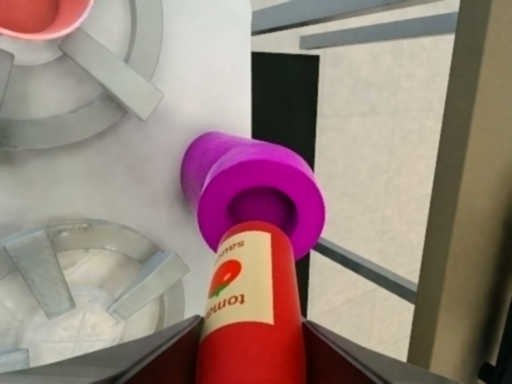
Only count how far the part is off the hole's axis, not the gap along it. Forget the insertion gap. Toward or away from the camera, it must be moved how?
Away from the camera
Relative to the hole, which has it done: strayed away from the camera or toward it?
toward
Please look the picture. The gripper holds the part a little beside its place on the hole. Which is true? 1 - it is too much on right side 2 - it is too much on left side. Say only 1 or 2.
2
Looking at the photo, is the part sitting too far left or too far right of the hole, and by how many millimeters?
Too far left, 2.9 mm
